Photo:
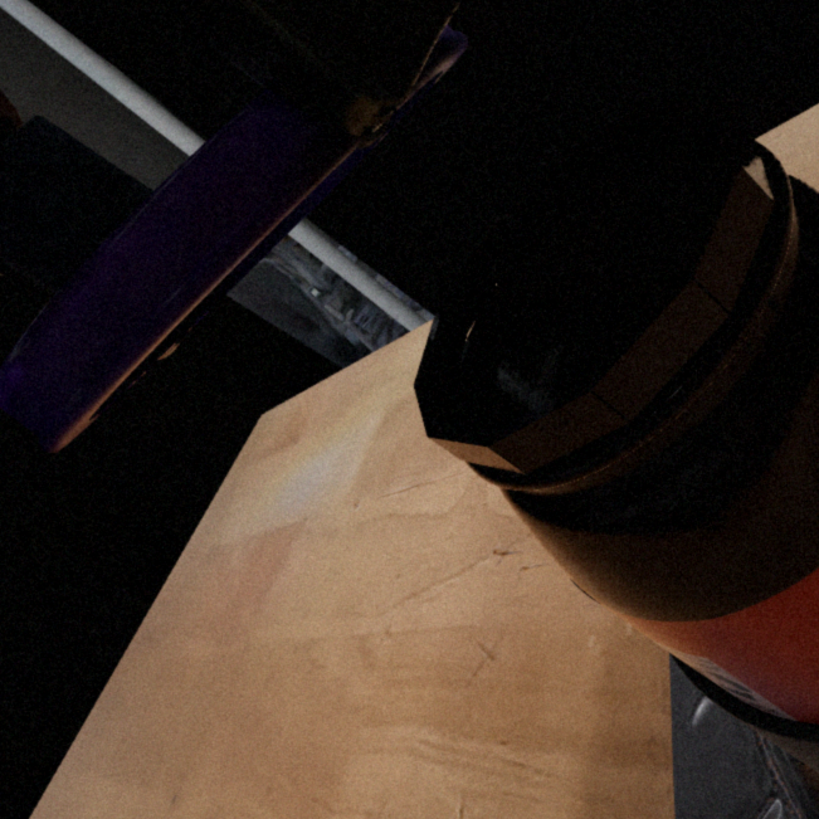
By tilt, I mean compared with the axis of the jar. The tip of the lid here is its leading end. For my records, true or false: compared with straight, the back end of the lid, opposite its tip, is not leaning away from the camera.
False
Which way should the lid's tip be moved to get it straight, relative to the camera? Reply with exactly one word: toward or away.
away
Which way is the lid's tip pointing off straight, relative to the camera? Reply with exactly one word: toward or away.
toward
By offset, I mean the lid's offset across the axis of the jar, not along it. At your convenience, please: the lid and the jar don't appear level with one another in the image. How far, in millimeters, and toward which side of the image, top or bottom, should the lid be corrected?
Toward the top, 21.1 mm
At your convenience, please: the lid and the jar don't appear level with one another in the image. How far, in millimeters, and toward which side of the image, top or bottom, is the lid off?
Toward the bottom, 21.1 mm
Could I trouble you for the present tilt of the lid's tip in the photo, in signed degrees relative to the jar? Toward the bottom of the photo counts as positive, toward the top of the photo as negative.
+5°
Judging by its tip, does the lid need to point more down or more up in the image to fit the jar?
up
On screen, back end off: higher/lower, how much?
Higher, 5°
